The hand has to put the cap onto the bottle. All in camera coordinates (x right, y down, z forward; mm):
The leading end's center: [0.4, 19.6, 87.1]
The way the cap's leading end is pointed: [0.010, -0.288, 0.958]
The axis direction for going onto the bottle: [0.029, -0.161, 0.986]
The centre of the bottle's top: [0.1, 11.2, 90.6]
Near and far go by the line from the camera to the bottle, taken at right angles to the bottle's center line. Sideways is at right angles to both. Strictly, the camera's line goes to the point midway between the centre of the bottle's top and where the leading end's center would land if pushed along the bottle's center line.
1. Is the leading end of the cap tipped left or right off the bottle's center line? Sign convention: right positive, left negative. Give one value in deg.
-2
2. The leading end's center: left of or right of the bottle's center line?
Right
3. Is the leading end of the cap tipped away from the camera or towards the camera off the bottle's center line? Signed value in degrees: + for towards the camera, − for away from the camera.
7
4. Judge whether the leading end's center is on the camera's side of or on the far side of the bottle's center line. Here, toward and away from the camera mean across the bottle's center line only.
Far side
